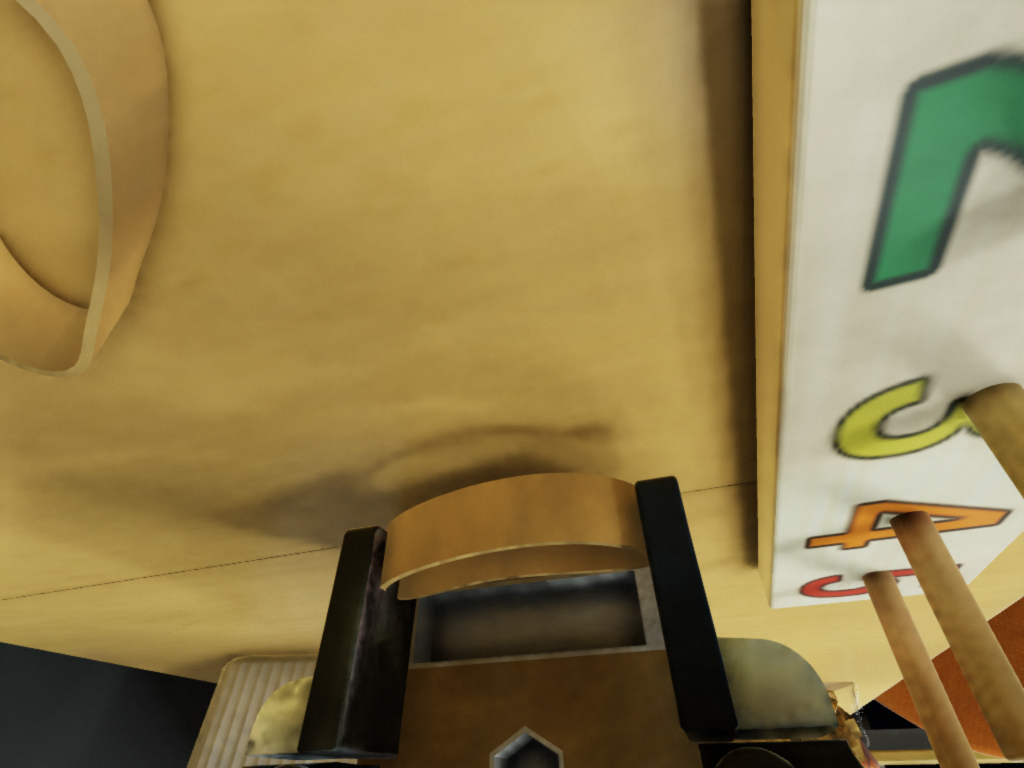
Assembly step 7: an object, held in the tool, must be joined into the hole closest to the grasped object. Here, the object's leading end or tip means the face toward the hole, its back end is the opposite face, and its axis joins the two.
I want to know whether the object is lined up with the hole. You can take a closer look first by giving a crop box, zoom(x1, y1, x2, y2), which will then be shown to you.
zoom(350, 288, 830, 768)
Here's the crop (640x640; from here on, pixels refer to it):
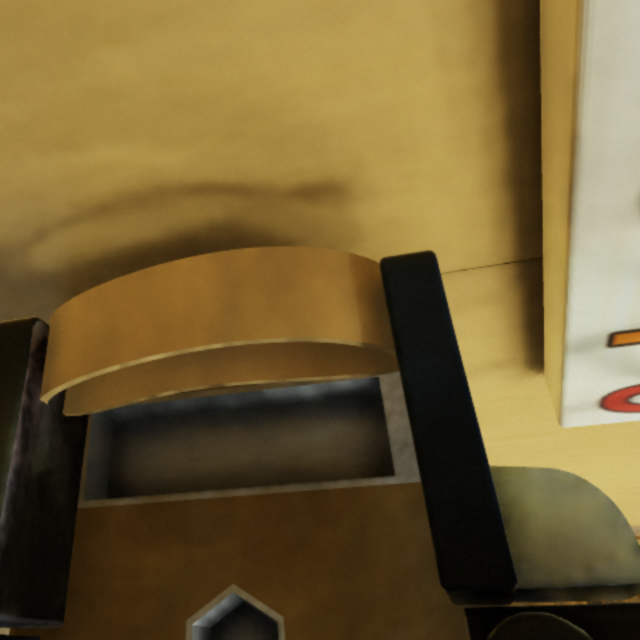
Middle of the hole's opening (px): (229, 439)
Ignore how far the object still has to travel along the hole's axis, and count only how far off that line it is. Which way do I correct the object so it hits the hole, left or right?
left
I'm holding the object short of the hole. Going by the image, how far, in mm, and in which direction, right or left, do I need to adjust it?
8.9 mm, left
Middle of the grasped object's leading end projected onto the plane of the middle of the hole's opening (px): (274, 414)
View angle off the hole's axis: 21°
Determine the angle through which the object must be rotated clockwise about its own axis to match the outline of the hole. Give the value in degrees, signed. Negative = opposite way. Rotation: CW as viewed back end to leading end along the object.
+1
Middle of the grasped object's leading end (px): (223, 353)
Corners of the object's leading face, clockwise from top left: (71, 339), (389, 286), (408, 371), (63, 418)
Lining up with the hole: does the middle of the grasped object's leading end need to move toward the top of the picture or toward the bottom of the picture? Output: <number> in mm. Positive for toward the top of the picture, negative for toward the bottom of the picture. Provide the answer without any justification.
-3.8
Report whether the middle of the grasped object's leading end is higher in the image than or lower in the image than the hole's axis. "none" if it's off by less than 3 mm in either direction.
Higher
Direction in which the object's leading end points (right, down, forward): [0.30, 0.60, 0.74]
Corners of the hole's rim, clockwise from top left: (92, 409), (378, 376), (395, 476), (83, 501)
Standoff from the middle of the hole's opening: 33.2 mm
